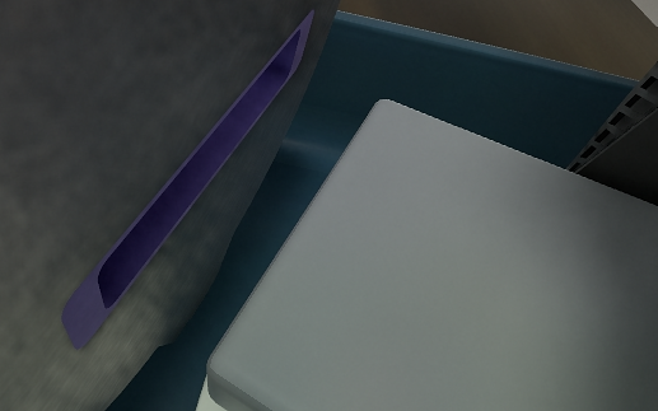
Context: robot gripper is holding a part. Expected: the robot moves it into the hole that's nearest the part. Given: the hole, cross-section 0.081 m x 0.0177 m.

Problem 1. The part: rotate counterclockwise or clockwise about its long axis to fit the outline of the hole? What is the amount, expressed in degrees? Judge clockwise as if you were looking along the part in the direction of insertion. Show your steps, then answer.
Across its leading end, its midline runs from [201, 380] to [372, 115]
Matched to the hole, that would run from [201, 381] to [372, 114]
So it's rolled about 1° clockwise
So: counterclockwise, 1°
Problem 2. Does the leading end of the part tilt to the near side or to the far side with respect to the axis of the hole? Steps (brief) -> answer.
If it were straight, the part would be seen about 88° from end-on
It's seen about 81° from end-on
Its rear end leans 88 - 81 = 7° to the near side, so its leading end points to the far side
So: far side
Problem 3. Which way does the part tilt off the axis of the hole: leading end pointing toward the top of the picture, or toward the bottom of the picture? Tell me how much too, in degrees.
down, 1°
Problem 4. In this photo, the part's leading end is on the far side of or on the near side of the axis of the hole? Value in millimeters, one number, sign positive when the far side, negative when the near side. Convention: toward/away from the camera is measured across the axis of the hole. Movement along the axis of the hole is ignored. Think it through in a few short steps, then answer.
Leading end at [305, 218], hole at [220, 146]
Gap along the axis ≈ 24.0 mm
Pushed straight in, it lands at [211, 169]
Its miss has a component of 2.9 px to the far side
Scale that way ≈ 1.17 px/mm
Offset = 2.9 / 1.17 = 2.5 mm
So: 2.5
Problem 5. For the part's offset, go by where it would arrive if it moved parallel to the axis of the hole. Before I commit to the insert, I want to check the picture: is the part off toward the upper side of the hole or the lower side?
It's off toward the lower side in the picture.
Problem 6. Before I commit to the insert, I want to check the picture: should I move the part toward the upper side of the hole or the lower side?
Move it toward the upper side in the picture.
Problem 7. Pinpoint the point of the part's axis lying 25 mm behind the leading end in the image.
[416, 275]
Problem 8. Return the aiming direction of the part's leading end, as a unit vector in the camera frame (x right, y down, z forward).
[-0.86, -0.41, 0.31]
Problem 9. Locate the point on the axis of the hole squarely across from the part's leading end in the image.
[317, 196]
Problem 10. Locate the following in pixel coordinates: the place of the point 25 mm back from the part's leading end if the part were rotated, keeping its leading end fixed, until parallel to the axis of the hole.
[413, 276]
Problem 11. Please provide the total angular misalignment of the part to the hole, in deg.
7°
